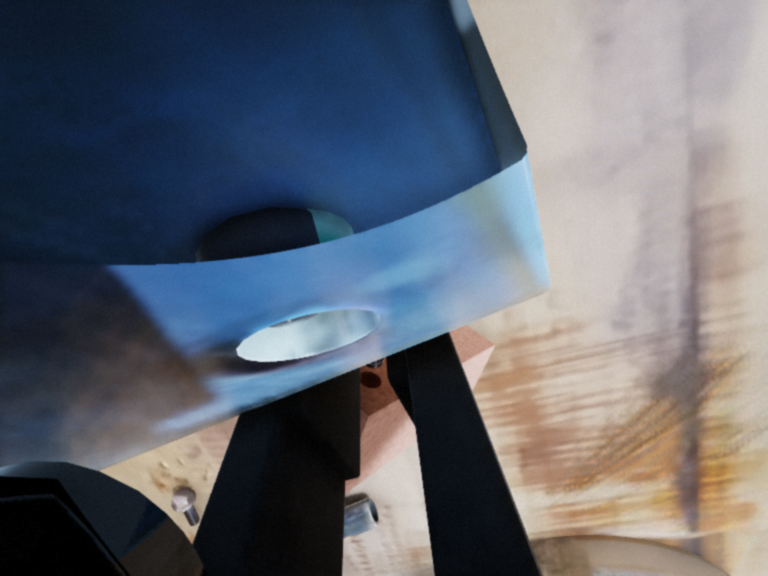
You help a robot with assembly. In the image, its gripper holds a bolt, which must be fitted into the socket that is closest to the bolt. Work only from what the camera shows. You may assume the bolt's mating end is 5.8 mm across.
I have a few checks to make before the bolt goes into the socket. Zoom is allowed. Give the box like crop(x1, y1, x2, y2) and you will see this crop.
crop(310, 330, 410, 430)
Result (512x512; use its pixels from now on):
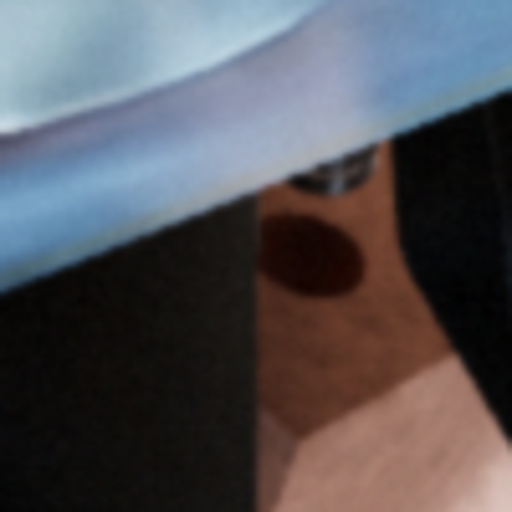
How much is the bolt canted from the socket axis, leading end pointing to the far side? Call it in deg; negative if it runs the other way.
6
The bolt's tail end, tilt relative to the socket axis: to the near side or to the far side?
near side
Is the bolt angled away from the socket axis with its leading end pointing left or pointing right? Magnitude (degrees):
right, 11°
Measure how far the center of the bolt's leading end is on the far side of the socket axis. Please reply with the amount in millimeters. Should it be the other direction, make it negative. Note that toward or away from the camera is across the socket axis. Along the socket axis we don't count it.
4
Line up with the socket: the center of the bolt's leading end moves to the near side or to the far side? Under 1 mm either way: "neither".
near side
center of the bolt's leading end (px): x=323, y=170
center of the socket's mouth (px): x=306, y=254
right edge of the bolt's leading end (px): x=375, y=180
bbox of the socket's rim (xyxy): [247, 212, 365, 298]
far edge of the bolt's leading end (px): x=334, y=136
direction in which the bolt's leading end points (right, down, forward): [-0.08, 0.87, 0.49]
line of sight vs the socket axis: 51°
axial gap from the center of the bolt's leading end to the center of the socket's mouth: 2 mm
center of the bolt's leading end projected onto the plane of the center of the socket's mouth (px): x=311, y=203
